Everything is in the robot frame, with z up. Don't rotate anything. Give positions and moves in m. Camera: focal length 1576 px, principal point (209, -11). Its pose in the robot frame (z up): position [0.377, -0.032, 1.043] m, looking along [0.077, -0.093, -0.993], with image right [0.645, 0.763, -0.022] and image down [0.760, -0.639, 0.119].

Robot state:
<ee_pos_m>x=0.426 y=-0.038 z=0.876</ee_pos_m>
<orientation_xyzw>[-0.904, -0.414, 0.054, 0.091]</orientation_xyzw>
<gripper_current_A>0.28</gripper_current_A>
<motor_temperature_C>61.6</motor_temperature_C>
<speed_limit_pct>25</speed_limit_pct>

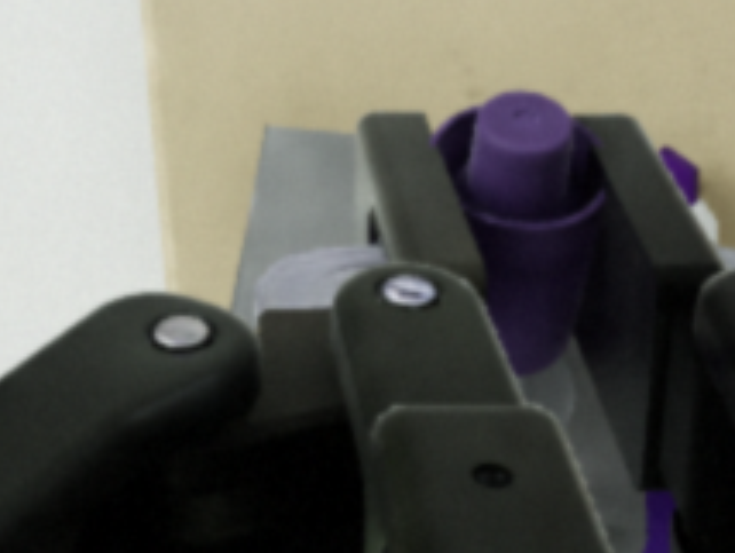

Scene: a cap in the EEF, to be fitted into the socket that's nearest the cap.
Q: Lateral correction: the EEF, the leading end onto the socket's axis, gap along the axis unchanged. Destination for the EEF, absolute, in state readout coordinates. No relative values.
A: x=0.426 y=-0.038 z=0.876
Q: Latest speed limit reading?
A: 25%
